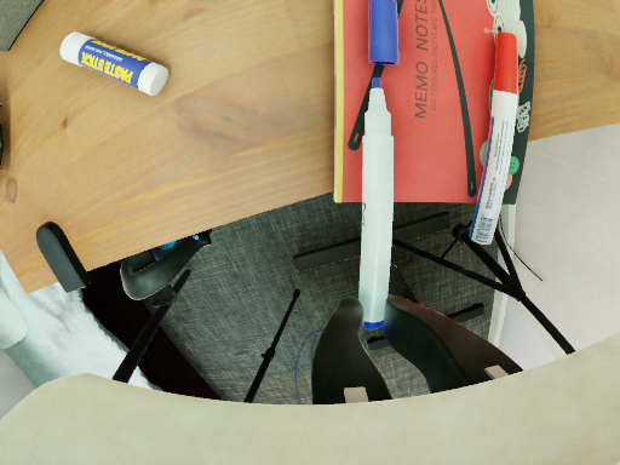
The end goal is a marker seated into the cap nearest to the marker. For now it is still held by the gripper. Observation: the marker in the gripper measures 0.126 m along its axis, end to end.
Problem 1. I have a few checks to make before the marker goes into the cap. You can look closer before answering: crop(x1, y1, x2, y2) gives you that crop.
crop(320, 20, 450, 150)
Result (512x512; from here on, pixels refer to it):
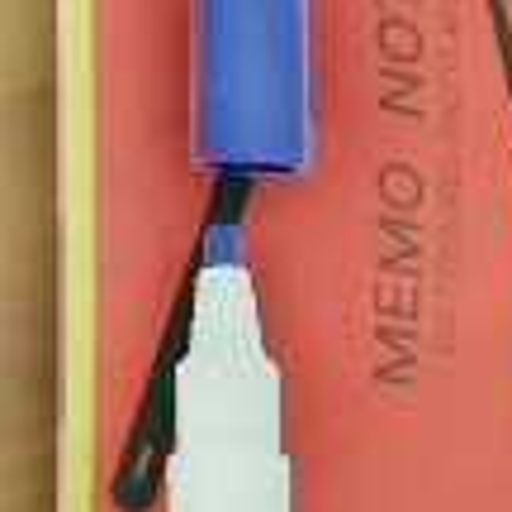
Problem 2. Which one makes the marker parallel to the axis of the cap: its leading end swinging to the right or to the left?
right
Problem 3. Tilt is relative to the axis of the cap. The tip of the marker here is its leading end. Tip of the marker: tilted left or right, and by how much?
Left by 3°
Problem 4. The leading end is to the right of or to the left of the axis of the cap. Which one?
left
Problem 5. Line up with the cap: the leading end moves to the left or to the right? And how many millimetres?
right, 3.6 mm
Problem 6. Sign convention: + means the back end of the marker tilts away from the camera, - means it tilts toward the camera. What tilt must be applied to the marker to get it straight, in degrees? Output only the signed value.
+14
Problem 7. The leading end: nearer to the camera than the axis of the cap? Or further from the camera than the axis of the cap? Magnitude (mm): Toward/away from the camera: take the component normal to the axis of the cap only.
Can't tell exactly from this view: somewhere between 22.0 mm nearer and 3.0 mm nearer. I'd look again from closer, or from another side.
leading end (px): (221, 228)
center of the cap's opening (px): (250, 167)
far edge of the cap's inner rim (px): (250, 173)
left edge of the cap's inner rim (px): (203, 165)
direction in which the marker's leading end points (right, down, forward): [-0.01, -0.98, -0.20]
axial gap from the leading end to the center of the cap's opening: 9.2 mm
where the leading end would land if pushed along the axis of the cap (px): (222, 156)
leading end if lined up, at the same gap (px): (250, 235)
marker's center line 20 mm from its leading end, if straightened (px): (218, 386)
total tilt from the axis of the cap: 14°
